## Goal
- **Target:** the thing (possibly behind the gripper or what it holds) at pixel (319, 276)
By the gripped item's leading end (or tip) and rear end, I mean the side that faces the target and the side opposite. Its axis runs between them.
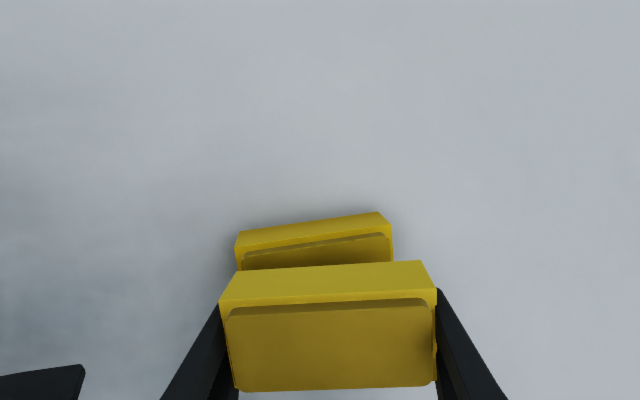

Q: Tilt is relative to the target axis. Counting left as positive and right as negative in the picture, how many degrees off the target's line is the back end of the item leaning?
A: 10°
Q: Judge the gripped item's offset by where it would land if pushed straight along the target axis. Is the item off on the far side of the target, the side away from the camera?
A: Yes
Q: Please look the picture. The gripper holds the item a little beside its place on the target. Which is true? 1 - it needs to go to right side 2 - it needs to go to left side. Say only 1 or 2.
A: 2
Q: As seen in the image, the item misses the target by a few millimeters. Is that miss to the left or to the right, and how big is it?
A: To the right, 1.2 mm
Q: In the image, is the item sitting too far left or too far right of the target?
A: Right
